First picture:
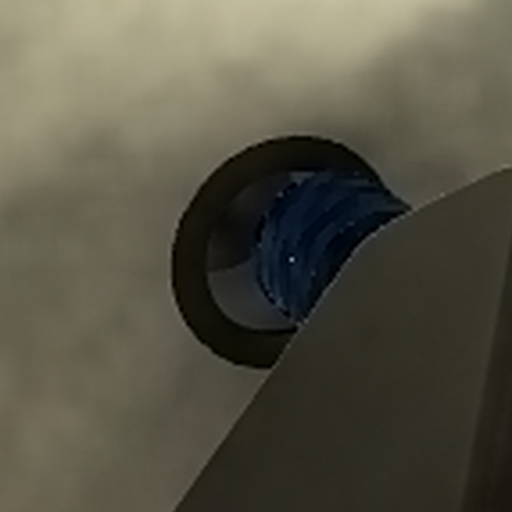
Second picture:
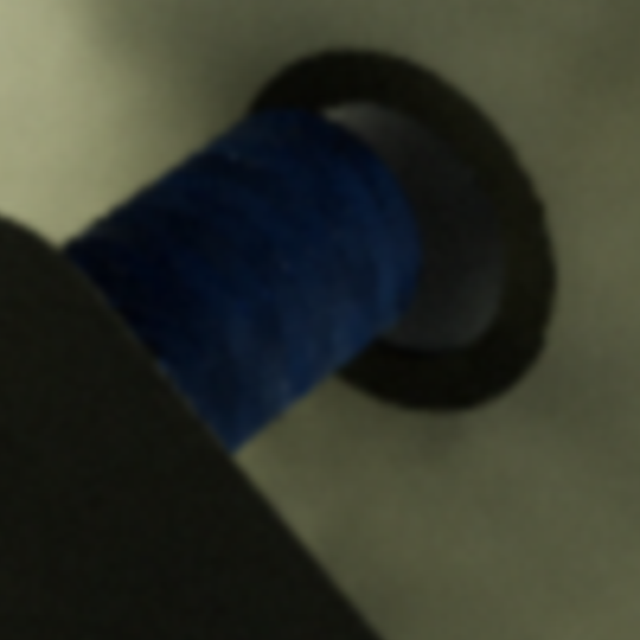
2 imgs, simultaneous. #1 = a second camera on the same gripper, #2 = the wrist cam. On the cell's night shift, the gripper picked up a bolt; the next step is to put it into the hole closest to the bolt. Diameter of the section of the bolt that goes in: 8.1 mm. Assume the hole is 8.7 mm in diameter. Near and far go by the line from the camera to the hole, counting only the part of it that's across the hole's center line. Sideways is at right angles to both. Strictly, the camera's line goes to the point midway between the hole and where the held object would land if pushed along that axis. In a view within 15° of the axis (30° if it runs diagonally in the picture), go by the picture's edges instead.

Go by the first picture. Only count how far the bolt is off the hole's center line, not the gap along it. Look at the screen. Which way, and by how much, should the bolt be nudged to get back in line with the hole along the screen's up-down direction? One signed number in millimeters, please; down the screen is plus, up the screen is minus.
+1.2 mm
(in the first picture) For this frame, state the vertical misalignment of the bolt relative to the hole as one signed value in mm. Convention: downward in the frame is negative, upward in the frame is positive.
+1.2 mm
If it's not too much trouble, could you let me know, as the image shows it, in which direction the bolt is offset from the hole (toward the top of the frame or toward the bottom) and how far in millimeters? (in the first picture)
Toward the top of the frame, 1.2 mm
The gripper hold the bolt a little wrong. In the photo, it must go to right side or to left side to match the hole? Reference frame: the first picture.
Left side
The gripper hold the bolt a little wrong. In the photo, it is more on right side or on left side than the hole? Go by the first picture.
Right side
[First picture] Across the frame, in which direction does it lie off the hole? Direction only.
right
